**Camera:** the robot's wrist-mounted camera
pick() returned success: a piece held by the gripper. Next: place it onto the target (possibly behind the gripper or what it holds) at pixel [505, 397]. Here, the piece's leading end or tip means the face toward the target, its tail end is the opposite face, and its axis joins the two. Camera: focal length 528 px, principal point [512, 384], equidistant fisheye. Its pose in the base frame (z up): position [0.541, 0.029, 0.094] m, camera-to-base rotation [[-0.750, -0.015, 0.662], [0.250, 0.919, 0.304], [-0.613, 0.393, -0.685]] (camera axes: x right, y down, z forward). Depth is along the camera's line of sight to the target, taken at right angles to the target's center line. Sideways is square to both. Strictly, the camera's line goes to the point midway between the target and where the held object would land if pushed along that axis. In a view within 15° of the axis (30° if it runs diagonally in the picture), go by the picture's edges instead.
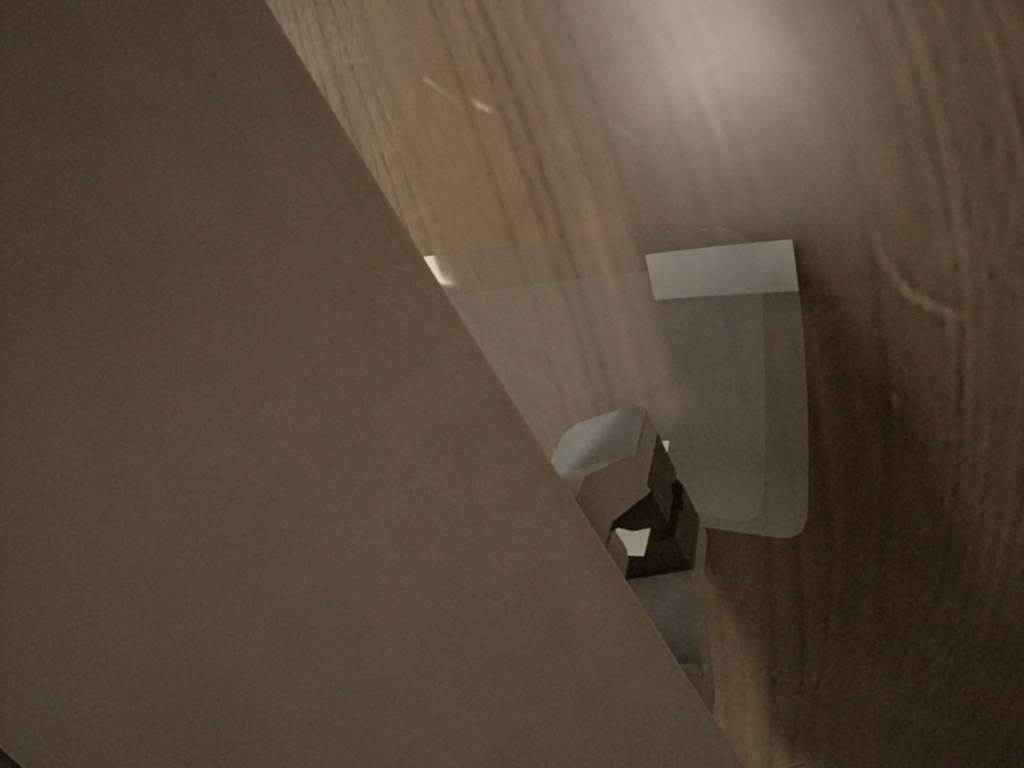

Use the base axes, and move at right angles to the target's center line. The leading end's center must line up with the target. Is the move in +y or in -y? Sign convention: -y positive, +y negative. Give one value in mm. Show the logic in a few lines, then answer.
Move down in the image ≈ 11.9 mm, along [-0.38, 0.92, 0.00]
Move away from the camera ≈ -2.5 mm, along [0.92, 0.38, 0.00]
y: 11.9 × 0.92 + -2.5 × 0.38 = 10.0 mm
=> -10.0
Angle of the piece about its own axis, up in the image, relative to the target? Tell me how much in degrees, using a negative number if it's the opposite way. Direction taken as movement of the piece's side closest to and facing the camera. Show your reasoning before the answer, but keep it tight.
Across its leading end, its midline runs from [444, 253] to [493, 464]
Matched to the target, that would run from [439, 254] to [499, 465]
So it's rolled about 4° down in the image
=> -4
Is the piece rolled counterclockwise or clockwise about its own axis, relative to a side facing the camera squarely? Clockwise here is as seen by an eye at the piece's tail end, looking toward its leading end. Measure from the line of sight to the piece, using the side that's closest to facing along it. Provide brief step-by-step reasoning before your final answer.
Across its leading end, its midline runs from [444, 253] to [493, 464]
Square to the camera, that would run from [417, 266] to [523, 464]
So it's rolled about 22° clockwise
=> clockwise
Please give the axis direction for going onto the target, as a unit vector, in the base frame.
[0.00, 0.00, -1.00]
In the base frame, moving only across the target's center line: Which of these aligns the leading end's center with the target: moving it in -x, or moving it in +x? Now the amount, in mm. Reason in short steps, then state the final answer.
Move down in the image ≈ 11.9 mm, along [-0.38, 0.92, 0.00]
Move away from the camera ≈ -2.5 mm, along [0.92, 0.38, 0.00]
x: 11.9 × -0.38 + -2.5 × 0.92 = -6.8 mm
=> 6.8 mm -x
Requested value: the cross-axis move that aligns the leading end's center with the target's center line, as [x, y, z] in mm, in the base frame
[-6.9, 10.0, 0.0]
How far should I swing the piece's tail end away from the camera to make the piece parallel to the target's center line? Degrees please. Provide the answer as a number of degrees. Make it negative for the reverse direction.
-1
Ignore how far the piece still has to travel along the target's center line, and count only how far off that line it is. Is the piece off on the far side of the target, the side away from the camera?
Yes
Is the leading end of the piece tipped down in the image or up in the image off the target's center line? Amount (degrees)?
1° down
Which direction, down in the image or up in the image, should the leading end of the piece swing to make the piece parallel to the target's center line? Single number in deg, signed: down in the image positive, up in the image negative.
-1
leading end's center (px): [470, 365]
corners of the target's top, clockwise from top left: [324, 308], [793, 237], [808, 542], [380, 466]
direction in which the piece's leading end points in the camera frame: [0.63, -0.38, 0.68]
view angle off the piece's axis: 50°
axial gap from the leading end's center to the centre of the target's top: 2.6 mm
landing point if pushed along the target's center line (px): [476, 362]
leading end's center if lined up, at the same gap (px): [499, 401]
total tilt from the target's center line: 1°
